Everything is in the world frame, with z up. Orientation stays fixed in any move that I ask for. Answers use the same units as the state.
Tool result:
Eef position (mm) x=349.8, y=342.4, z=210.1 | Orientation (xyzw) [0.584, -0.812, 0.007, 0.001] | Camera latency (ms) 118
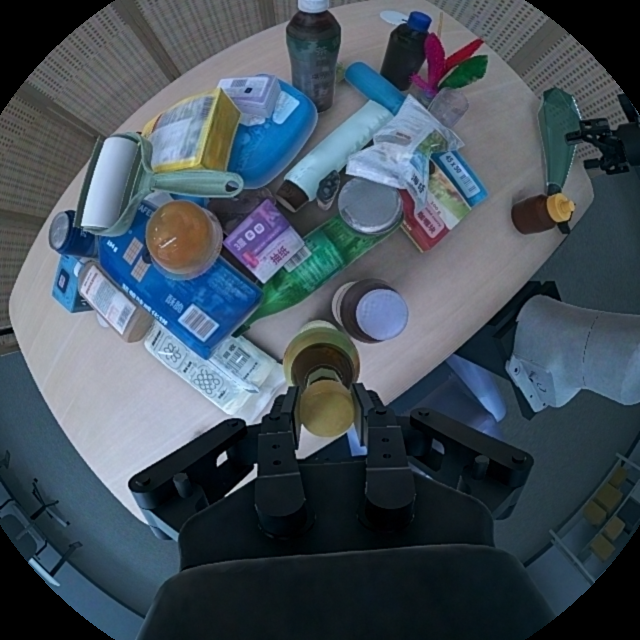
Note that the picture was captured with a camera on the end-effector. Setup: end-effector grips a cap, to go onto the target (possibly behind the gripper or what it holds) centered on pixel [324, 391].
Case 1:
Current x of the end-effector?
349.8 mm

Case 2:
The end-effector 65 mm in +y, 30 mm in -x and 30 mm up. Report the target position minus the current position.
x=-30.0, y=65.0, z=30.0

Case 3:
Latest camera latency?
118 ms
